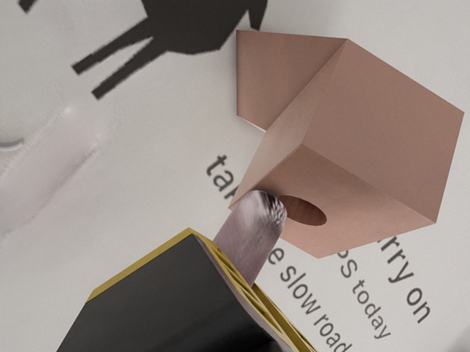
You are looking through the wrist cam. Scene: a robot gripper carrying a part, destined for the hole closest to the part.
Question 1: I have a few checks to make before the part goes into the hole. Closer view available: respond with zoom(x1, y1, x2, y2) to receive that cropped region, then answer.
zoom(180, 130, 360, 310)
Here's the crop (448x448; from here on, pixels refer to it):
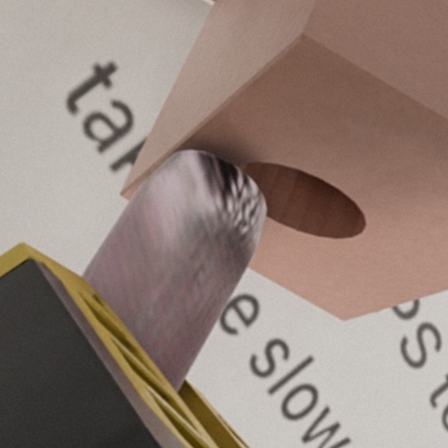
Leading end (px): (222, 178)
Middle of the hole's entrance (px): (297, 201)
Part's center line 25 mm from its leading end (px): (137, 317)
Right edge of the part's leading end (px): (269, 203)
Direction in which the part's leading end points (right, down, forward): [0.49, -0.73, 0.47]
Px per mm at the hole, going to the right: 7.0

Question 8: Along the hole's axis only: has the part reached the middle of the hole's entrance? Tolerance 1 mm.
Yes
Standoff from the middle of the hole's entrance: 0.9 mm
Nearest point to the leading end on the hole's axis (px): (295, 206)
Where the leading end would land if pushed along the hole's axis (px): (224, 173)

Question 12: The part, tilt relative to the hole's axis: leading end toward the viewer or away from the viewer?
Away

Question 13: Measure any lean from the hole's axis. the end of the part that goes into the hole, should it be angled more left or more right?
left

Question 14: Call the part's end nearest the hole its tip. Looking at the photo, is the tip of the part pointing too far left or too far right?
It's pointing too far right.

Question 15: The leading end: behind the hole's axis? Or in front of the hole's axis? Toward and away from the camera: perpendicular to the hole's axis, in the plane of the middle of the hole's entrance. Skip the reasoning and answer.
Behind

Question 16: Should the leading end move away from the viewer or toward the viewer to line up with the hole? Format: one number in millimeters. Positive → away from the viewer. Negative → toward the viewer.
-1.2
